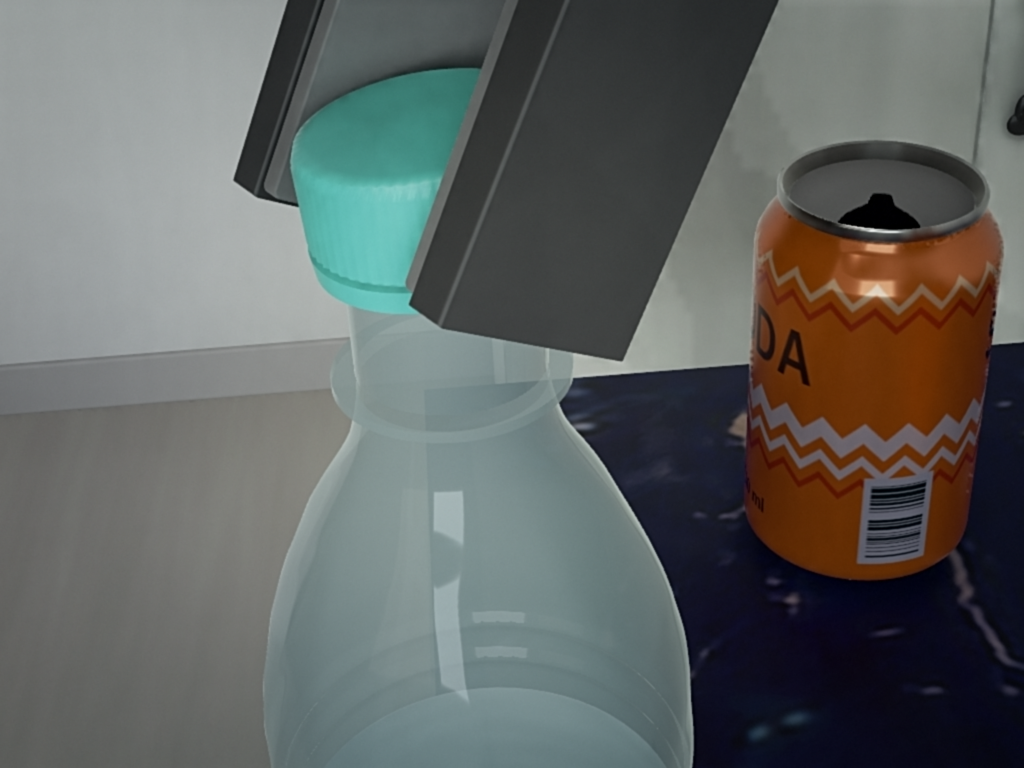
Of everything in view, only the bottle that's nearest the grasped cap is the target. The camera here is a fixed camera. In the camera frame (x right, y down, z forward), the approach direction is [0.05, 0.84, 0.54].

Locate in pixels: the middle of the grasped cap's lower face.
(444,241)

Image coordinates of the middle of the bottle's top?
(451,360)

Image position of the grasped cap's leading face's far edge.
(438,181)

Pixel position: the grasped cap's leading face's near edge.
(450,310)

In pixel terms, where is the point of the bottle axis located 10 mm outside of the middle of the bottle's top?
(446,294)

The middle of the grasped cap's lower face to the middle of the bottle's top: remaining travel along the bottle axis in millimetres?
17.2 mm

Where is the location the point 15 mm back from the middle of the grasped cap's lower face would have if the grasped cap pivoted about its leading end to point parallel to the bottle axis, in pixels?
(435,131)

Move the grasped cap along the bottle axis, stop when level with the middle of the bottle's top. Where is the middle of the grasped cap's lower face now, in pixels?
(453,357)

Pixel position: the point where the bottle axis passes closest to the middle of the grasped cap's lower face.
(442,244)

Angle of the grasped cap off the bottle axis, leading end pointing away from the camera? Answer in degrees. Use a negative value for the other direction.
2

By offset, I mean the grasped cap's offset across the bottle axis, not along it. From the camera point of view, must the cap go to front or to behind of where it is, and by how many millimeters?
To front, 0.8 mm

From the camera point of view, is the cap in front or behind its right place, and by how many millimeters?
Behind, 0.8 mm
